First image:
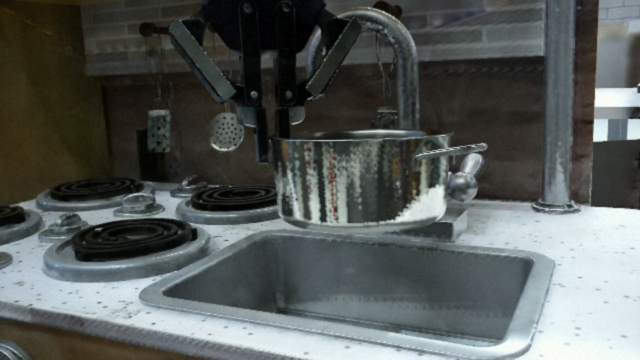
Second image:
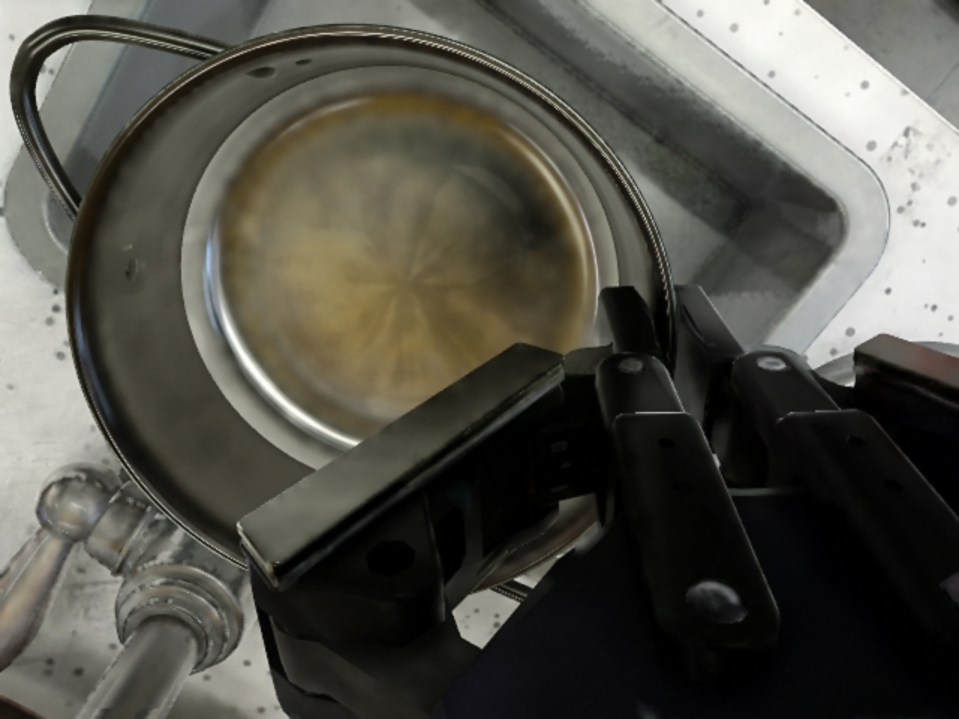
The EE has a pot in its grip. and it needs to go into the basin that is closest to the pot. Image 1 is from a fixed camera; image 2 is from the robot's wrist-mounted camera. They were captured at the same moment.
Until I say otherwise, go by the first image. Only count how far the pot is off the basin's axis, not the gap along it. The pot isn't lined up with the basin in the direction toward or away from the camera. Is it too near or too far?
Too far

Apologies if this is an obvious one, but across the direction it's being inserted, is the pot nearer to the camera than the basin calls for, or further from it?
further

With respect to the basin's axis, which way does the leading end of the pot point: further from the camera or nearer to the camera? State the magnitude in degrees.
4° nearer

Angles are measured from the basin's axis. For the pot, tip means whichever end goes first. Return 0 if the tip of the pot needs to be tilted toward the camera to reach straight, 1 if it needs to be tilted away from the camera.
1

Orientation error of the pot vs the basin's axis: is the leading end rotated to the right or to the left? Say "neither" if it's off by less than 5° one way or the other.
neither
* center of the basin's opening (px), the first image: [354, 275]
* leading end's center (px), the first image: [361, 220]
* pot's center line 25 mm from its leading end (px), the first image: [361, 185]
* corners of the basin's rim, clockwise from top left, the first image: [151, 295], [270, 232], [536, 256], [500, 349]
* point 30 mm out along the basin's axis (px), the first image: [352, 234]
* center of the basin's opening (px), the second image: [444, 223]
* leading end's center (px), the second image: [405, 283]
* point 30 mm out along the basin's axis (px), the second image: [438, 235]
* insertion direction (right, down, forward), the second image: [0.01, -0.29, 0.96]
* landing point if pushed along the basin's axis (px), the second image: [416, 263]
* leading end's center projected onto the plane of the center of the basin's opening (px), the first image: [363, 268]

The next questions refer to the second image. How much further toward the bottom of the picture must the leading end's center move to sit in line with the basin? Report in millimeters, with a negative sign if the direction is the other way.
-13.3

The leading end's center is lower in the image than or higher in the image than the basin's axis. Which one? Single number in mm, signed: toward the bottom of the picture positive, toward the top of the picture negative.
13.3
